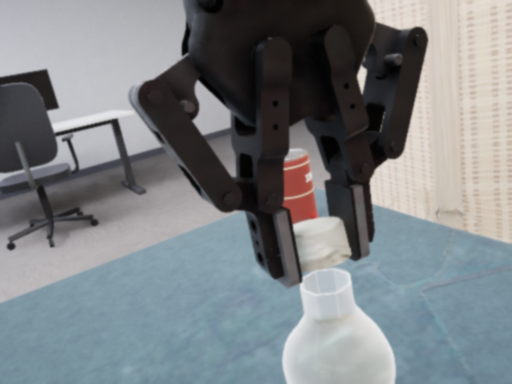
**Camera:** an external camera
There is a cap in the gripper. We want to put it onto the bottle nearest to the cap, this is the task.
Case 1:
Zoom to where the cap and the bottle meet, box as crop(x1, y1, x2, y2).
crop(270, 200, 380, 310)
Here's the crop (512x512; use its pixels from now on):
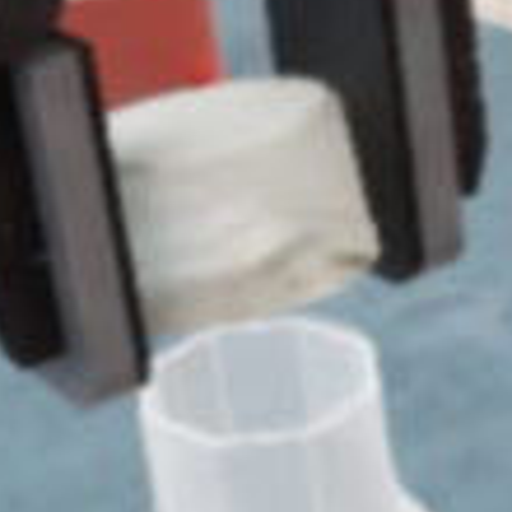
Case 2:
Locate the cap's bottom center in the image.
(226, 276)
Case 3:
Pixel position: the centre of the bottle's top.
(257, 379)
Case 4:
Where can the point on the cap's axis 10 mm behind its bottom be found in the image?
(204, 184)
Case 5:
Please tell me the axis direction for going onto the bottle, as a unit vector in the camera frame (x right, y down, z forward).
[0.19, 0.94, 0.29]
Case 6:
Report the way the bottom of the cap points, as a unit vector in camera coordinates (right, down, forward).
[0.25, 0.96, 0.12]
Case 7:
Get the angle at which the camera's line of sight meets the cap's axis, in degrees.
72.9
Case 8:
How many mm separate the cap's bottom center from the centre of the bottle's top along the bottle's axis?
10.9 mm
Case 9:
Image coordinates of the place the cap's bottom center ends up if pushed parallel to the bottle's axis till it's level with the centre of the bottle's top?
(241, 369)
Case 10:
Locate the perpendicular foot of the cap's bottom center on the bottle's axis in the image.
(242, 285)
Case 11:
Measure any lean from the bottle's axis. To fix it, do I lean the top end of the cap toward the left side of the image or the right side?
Right side
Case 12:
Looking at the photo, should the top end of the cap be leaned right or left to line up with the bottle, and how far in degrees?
Right, 4.3°
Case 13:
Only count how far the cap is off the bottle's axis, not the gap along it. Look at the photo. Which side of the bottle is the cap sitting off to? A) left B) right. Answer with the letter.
A
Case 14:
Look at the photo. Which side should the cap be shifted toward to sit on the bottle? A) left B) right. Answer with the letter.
B
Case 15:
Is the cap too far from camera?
Yes
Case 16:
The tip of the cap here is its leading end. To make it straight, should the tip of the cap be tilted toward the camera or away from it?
The tip should be tilted 9.6° away from the camera.
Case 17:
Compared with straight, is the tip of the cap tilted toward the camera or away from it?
The tip is tilted 9.6° toward the camera.
